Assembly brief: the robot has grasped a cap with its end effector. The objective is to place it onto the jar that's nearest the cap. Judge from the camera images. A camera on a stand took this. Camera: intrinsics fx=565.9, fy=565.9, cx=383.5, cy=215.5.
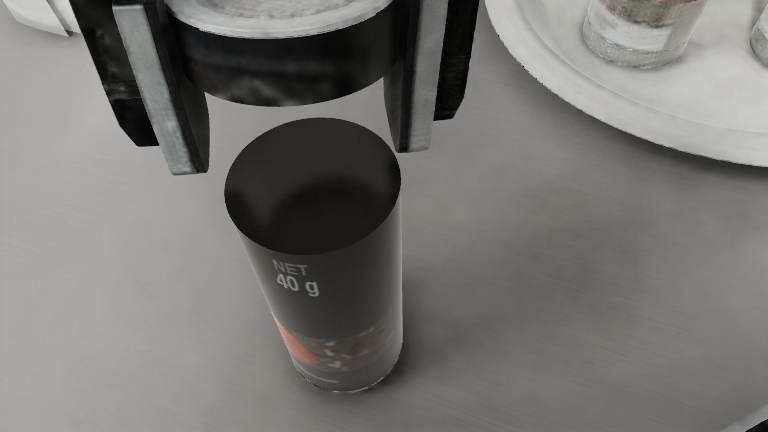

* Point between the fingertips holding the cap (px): (302, 141)
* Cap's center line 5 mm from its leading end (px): (289, 20)
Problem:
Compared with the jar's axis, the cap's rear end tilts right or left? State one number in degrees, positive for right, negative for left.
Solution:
4
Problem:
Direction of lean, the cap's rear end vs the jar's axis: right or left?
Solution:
Right
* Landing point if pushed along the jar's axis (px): (315, 162)
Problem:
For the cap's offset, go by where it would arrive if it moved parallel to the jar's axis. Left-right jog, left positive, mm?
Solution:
1.3 mm
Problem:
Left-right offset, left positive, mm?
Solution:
-1.3 mm
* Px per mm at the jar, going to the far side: 3.4
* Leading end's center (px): (292, 46)
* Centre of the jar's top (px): (312, 180)
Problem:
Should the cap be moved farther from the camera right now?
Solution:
No
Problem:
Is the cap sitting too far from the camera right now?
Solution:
Yes
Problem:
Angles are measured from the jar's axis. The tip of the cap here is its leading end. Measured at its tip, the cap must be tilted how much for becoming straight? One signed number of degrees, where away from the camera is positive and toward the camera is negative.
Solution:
+10°
